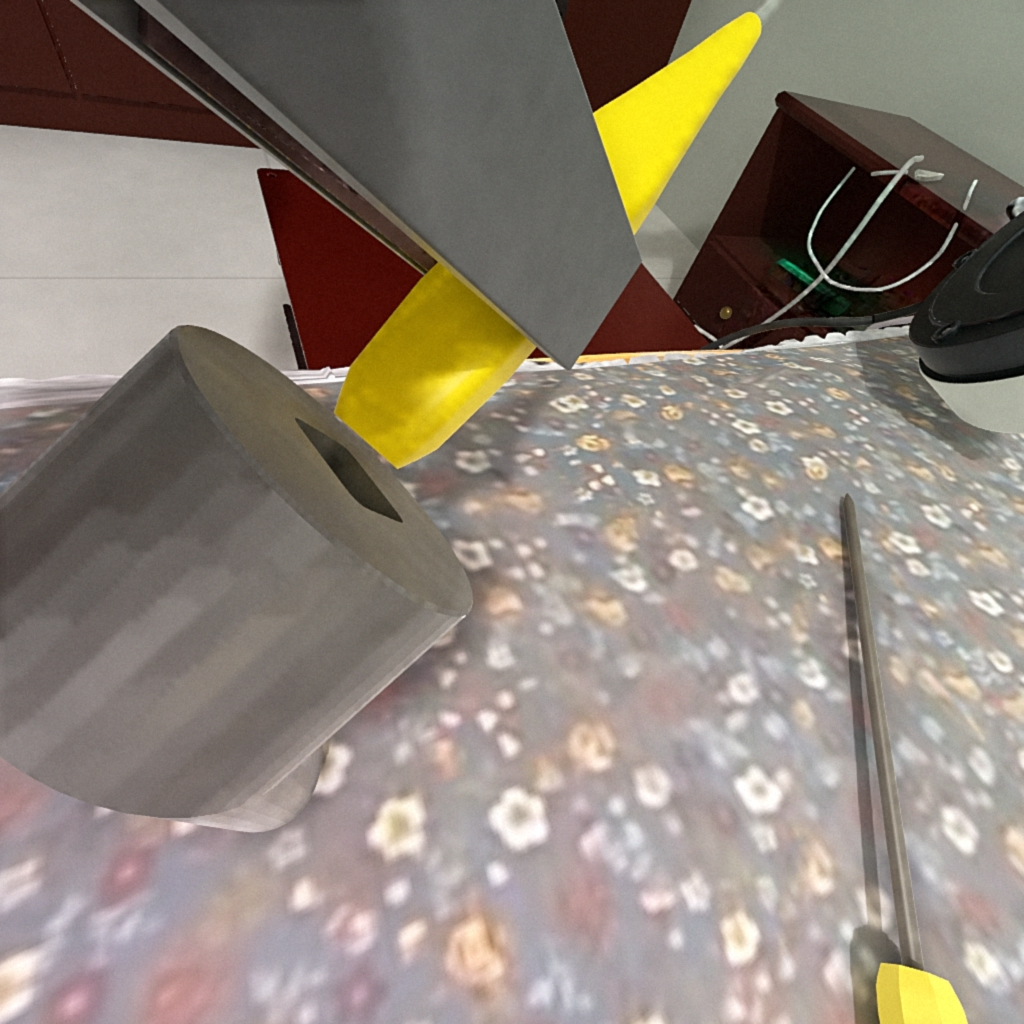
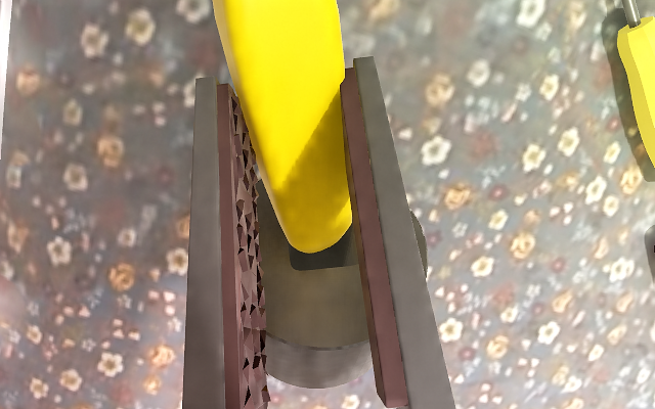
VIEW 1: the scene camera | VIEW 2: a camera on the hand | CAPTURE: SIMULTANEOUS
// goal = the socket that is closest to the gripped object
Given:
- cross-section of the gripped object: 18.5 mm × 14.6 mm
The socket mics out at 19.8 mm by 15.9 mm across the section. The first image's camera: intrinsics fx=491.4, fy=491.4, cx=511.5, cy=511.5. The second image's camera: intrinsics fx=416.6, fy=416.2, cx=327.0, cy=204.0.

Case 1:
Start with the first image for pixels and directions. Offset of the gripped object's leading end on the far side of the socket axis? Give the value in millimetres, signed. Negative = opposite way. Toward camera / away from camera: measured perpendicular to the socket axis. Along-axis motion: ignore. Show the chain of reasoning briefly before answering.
The first image: leading end at (366, 441), socket at (351, 472)
The second image: leading end at (317, 234), socket at (323, 242)
Let g be the gap along the axis, d the offset away from the first image's camera, and s the offset downward in the first image
s ≈ -1.9 mm
In the first image it looks 5.1 mm out along the axis: 0.98 g + 0.21 d = 5.1
In the second image it looks -1.9 mm across the axis (right is positive): -0.76 d + 0.65 s = -1.9
Solving: g = 5.0 mm, d = 0.9 mm
=> 0.9

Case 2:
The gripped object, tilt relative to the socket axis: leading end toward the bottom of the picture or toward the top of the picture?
down

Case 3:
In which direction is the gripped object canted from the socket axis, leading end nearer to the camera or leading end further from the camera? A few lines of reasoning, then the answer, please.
If it were straight, the gripped object would be seen about 81° from end-on
It's seen about 90° from end-on
Its back end leans 90 - 81 = 9° further from the camera, so its leading end points nearer to the camera
=> nearer

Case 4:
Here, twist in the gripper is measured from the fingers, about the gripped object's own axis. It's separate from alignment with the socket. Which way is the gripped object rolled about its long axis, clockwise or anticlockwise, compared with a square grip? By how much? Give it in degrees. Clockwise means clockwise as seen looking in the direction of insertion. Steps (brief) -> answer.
Across its leading end, its midline runs from (334, 413) to (398, 470)
Square in the fingers, that would run from (340, 419) to (393, 465)
So it's rolled about 20° anticlockwise
=> anticlockwise, 20°

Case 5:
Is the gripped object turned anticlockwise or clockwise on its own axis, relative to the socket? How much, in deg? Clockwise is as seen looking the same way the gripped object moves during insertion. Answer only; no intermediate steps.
anticlockwise, 16°

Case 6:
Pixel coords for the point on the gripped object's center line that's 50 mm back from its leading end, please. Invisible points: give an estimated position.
(567, 225)

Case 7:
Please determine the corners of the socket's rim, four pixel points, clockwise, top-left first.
(288, 412), (346, 447), (407, 525), (357, 504)

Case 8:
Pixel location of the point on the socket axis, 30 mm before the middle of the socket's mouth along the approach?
(489, 345)

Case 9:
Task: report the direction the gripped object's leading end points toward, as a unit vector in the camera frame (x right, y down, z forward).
[-0.66, 0.75, -0.09]

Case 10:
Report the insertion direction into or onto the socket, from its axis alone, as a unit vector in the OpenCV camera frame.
[-0.74, 0.67, 0.04]

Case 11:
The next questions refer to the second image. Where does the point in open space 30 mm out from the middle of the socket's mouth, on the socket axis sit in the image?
(332, 173)

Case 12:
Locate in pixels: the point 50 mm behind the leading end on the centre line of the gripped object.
(286, 70)

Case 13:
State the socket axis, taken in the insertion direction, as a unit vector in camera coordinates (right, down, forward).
[-0.07, 0.58, 0.81]

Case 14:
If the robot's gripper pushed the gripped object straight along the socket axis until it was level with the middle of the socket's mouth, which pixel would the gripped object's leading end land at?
(316, 244)

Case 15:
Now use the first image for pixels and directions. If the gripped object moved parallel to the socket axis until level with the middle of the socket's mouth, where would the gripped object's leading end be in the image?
(343, 462)

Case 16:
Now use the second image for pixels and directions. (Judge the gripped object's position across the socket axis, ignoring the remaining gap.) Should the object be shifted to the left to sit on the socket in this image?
No

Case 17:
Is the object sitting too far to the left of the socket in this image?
Yes
